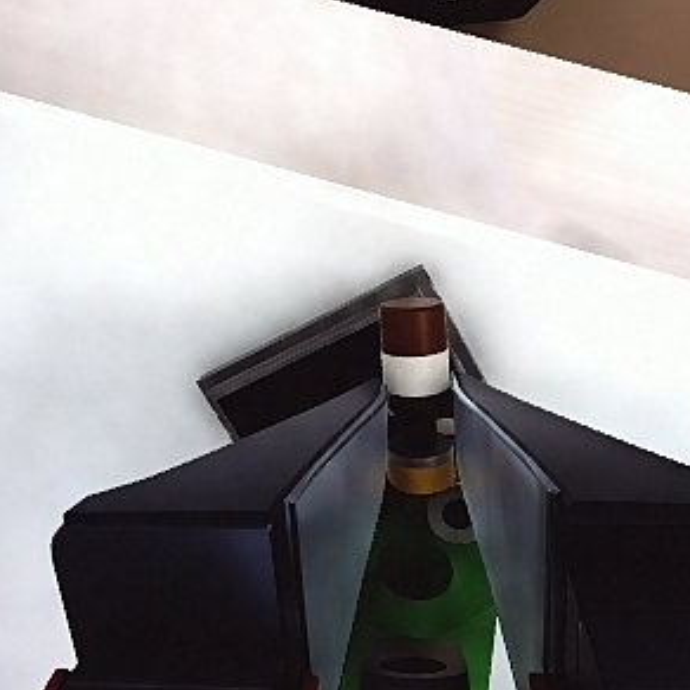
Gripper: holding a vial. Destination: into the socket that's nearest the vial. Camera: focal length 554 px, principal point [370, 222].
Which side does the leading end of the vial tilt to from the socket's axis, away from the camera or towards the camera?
Towards

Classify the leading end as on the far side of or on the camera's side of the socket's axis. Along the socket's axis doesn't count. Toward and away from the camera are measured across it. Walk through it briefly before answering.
Leading end at [421, 477], socket at [414, 566]
Gap along the axis ≈ 21.2 mm
Pushed straight in, it lands at [415, 553]
Its miss has a component of 12.9 px away from the camera
Scale that way ≈ 3.18 px/mm
Offset = 12.9 / 3.18 = 4.1 mm
=> Far side

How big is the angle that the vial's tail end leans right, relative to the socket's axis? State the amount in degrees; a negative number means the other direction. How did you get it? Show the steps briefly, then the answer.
Leading end at [421, 477]
30 mm back along its center line: [414, 354]
If it were straight, that would be at [431, 362]
The difference has a component of 17.2 px left
At about 4.28 px/mm, that's 17.2 / 4.28 = 4.0 mm
Its tail end leans asin(4.0 / 30) = 8° that way, so its leading end points right
=> -8

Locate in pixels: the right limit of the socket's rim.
[453, 572]

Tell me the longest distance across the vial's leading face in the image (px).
66 px

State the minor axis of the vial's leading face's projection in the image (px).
32 px

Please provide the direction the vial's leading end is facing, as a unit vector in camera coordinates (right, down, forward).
[0.06, 1.00, 0.02]

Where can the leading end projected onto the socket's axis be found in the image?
[420, 488]
